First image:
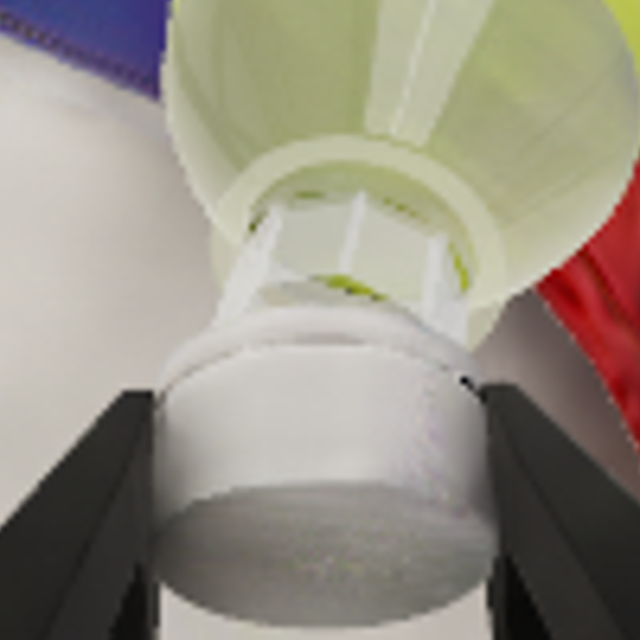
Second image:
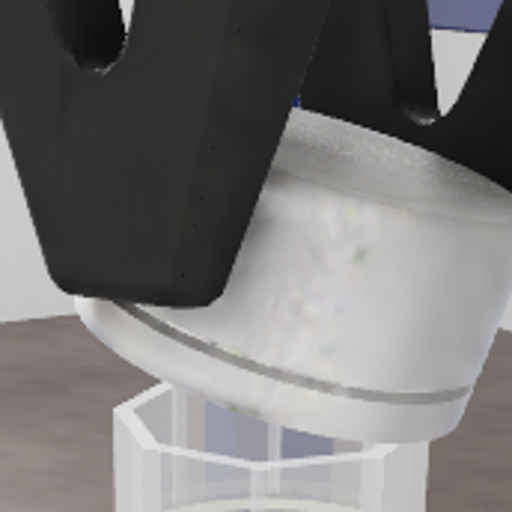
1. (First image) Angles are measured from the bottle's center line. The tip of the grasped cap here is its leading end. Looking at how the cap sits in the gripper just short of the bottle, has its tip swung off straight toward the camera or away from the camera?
Its tip has swung 12° toward the camera.
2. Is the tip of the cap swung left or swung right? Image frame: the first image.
It's swung left.
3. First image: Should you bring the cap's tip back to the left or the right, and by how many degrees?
The right, 12°
